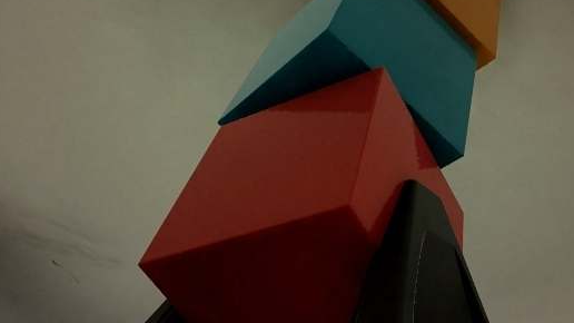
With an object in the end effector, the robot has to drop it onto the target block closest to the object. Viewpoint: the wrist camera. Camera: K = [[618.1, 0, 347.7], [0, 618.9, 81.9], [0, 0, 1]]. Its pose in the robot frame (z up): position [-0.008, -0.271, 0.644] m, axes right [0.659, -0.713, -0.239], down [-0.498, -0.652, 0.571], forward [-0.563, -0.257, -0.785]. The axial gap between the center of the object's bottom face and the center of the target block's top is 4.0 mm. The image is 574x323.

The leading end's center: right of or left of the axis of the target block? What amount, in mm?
right, 3.9 mm

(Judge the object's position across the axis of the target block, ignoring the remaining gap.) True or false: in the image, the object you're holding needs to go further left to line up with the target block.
True

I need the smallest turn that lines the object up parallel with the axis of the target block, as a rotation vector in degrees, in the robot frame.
[0, -6, 0]

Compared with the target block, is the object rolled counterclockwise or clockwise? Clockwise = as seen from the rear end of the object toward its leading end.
clockwise

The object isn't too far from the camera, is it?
Yes, it is.

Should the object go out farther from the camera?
No

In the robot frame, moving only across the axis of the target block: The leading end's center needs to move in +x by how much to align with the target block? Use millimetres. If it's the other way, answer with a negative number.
1.5

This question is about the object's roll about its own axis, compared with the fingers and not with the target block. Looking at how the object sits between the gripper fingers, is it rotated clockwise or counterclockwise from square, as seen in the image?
Clockwise

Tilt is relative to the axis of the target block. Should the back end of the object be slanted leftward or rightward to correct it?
It should be slanted leftward.

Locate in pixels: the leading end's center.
(342, 169)

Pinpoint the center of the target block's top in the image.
(334, 139)

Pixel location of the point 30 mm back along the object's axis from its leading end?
(312, 276)

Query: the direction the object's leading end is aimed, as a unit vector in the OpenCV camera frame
[0.17, -0.51, 0.84]

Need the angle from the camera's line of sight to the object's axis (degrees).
40°

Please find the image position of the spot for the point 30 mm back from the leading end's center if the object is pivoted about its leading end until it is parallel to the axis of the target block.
(301, 283)

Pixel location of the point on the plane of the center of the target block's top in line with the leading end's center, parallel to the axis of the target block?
(347, 157)

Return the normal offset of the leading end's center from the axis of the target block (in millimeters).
5.4 mm
